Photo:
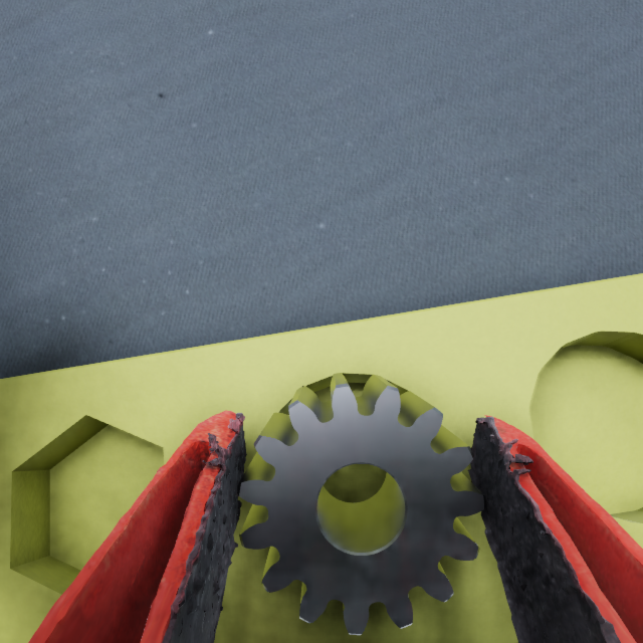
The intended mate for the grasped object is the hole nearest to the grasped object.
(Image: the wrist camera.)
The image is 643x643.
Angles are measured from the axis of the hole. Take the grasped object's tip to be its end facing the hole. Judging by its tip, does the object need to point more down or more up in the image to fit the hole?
down
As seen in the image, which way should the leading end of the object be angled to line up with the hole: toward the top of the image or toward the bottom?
bottom
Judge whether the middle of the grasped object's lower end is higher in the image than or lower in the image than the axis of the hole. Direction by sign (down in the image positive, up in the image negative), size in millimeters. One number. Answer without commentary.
0.6
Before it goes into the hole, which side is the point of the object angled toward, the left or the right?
It's angled toward the left.
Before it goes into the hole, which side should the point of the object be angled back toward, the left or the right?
It should be angled back toward the right.
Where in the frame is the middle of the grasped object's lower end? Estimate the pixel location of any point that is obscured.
(352, 468)
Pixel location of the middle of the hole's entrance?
(354, 464)
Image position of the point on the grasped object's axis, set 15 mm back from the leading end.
(357, 489)
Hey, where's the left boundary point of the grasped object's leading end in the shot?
(256, 469)
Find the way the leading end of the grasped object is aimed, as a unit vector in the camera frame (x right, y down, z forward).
[0.01, 0.03, 1.00]
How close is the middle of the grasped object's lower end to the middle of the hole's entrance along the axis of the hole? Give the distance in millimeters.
Unclear from nearly end-on: probably 0 to 12 mm. A side view would help.
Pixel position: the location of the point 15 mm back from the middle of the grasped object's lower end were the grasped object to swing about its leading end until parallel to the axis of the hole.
(352, 470)
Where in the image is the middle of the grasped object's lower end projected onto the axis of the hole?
(353, 465)
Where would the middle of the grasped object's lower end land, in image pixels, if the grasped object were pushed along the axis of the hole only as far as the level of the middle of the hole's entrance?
(352, 467)
